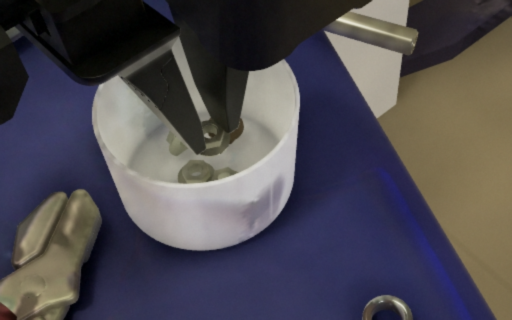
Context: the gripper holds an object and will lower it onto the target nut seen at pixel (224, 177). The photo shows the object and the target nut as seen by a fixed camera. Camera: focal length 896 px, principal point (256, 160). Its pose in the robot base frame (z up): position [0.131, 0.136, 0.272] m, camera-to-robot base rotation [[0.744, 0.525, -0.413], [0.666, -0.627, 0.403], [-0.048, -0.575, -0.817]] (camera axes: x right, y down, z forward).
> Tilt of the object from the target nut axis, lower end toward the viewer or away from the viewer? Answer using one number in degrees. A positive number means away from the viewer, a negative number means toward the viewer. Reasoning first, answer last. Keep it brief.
Lower end at (209, 139)
10 mm back along its center line: (209, 124)
If it were straight, that would be at (206, 121)
The difference has a component of 3.2 px toward the viewer
At about 2.38 px/mm, that's 3.2 / 2.38 = 1.3 mm
Its back end leans asin(1.3 / 10) = 7° that way, so its lower end points away from the viewer
Answer: 7
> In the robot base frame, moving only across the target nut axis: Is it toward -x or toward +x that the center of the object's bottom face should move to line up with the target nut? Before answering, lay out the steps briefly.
Move to the right ≈ 3.2 mm, along [0.64, 0.77, 0.00]
Move away from the viewer ≈ -4.1 mm, along [-0.77, 0.64, 0.00]
x: 3.2 × 0.64 + -4.1 × -0.77 = 5.2 mm
Answer: +x
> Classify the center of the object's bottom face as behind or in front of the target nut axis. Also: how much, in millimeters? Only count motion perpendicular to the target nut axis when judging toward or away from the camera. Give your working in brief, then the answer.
Lower end at (209, 139), target nut at (224, 177)
Gap along the axis ≈ 18.6 mm
Pushed straight on, it lands at (214, 169)
Its miss has a component of 9.5 px away from the viewer
Scale that way ≈ 2.3 px/mm
Offset = 9.5 / 2.3 = 4.1 mm
Answer: 4.1 mm behind
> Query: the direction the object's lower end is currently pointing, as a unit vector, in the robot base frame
[-0.15, 0.03, -0.99]
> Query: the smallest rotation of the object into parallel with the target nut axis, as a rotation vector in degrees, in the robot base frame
[-2, -9, 0]
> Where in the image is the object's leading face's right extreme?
(230, 136)
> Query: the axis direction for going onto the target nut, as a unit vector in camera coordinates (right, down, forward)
[0.05, 0.57, 0.82]
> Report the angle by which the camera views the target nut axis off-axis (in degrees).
34
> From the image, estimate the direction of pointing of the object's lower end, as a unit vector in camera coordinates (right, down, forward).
[-0.04, 0.47, 0.88]
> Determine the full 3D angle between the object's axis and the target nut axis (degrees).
9
